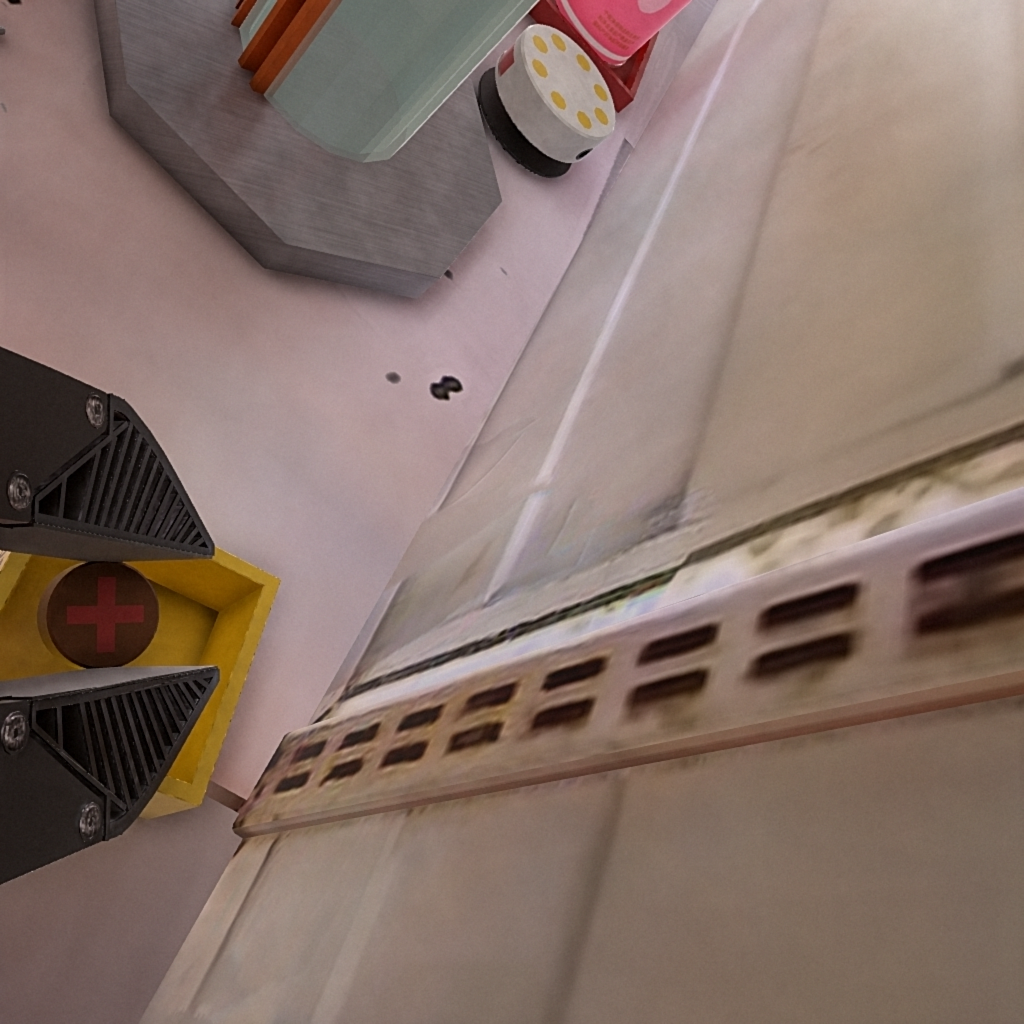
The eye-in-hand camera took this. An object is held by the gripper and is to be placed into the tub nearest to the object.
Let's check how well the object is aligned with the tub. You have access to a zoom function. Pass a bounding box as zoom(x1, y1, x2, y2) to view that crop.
zoom(0, 360, 620, 980)
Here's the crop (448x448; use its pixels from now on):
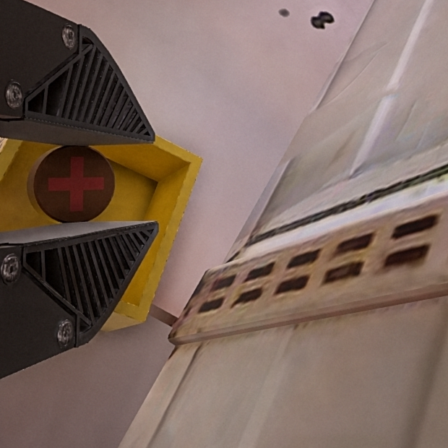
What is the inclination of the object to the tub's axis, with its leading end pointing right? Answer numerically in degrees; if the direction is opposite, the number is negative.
-5
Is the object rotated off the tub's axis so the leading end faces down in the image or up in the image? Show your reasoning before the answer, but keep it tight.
Leading end at (67, 184)
10 mm back along its center line: (80, 183)
If it were straight, that would be at (79, 175)
The difference has a component of 7.1 px down in the image
At about 3.39 px/mm, that's 7.1 / 3.39 = 2.1 mm
Its tail end leans asin(2.1 / 10) = 12° that way, so its leading end points up in the image
Answer: Up
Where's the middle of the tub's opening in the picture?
(93, 198)
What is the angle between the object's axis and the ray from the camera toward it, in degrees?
20
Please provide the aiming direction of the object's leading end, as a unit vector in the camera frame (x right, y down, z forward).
[-0.69, 0.11, 0.71]
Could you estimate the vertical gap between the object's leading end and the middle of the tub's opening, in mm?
10.8
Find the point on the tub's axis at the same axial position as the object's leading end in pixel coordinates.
(105, 190)
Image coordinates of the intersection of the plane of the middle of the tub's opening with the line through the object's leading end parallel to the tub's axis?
(56, 193)
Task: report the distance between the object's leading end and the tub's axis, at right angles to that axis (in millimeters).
11.2
